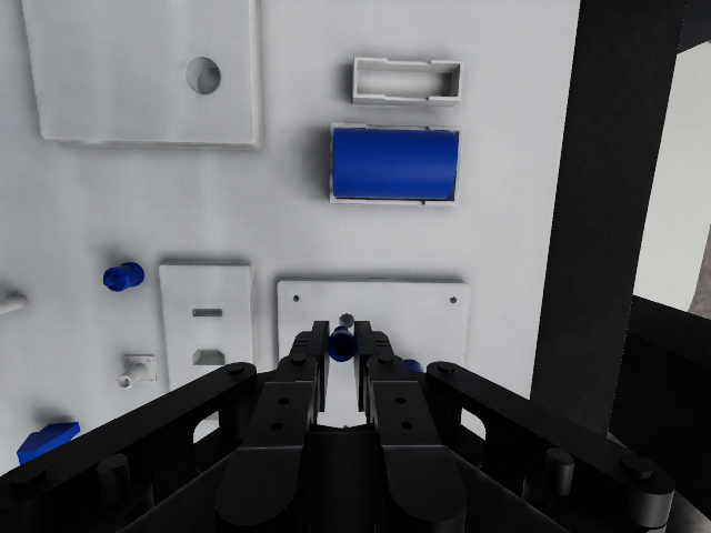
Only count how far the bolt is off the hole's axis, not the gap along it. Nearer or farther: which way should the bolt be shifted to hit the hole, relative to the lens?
Farther
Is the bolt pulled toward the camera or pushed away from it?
pulled
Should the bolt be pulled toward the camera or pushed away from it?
pushed
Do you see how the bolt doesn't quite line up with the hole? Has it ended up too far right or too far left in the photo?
It's ended up too far left.
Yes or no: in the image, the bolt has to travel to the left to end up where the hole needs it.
No
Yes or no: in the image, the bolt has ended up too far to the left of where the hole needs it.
Yes
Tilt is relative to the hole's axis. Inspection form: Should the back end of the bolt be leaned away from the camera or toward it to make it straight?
The back end should be leaned 10° away from the camera.
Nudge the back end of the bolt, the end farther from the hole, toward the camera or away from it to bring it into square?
Away from it
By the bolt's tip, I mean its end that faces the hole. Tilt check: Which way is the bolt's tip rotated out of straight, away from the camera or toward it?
The tip is rotated 10° away from the camera.
